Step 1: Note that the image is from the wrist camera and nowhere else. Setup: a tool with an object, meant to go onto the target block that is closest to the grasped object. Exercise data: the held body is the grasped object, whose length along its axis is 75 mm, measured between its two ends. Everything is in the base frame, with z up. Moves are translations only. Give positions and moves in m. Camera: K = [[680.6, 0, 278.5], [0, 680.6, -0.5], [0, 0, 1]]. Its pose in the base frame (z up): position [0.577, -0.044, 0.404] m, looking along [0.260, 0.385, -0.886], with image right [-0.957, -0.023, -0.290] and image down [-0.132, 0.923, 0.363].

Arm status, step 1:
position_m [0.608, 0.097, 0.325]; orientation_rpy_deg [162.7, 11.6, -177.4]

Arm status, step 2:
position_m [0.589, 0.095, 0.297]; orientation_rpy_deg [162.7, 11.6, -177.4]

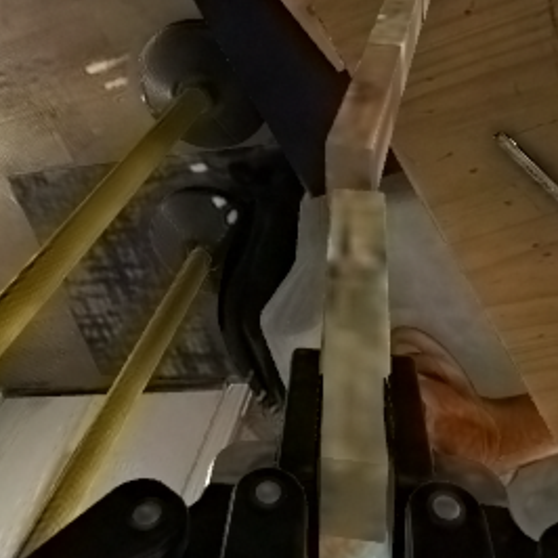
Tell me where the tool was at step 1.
[0.608, 0.097, 0.325]

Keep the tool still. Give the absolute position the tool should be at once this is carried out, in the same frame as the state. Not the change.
[0.589, 0.095, 0.297]

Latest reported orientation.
[162.7, 11.6, -177.4]
